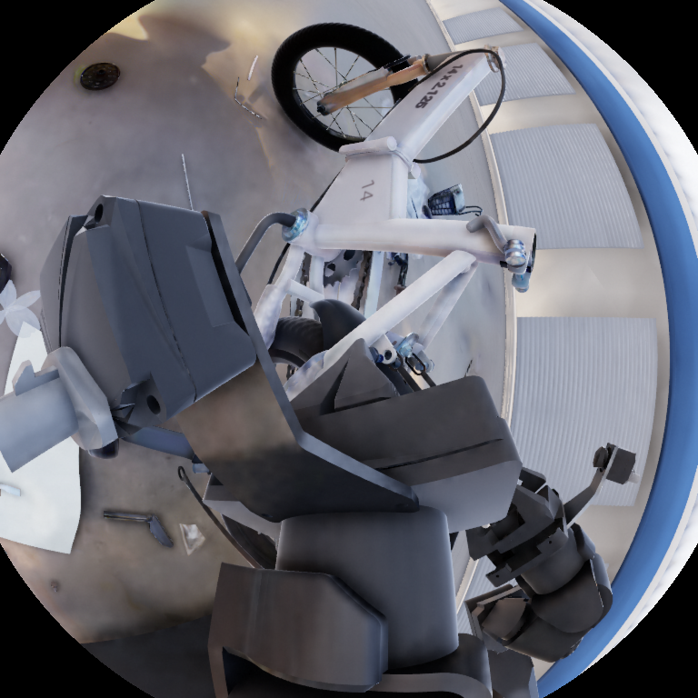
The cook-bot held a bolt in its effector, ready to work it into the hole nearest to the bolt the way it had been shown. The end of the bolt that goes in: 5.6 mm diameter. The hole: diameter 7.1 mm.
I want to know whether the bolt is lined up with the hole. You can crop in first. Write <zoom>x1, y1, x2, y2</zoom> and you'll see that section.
<zoom>330, 310, 430, 410</zoom>
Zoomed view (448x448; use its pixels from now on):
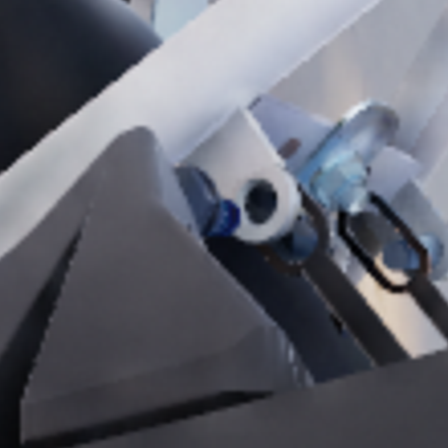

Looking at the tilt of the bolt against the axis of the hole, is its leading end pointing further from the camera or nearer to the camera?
Further

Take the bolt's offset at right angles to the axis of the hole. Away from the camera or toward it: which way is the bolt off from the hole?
away

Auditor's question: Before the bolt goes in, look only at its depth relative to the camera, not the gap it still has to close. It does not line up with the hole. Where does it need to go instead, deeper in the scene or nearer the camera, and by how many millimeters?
Nearer the camera, 3.1 mm

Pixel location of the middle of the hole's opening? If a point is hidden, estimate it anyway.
[256, 202]

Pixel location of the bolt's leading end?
[223, 217]

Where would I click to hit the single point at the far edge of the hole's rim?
[236, 197]

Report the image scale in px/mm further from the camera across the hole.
5.7

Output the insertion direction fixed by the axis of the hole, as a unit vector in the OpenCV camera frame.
[0.60, 0.15, 0.79]

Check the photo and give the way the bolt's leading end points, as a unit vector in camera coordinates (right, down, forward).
[0.45, 0.12, 0.89]

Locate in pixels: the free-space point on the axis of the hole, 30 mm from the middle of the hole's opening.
[144, 171]

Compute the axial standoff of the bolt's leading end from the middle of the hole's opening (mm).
2.9

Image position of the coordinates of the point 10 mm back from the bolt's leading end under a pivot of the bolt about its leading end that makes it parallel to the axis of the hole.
[188, 208]

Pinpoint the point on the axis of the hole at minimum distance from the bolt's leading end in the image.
[246, 199]

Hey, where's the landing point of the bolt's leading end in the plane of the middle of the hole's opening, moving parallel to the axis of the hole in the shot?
[233, 219]

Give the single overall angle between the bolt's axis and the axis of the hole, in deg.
11
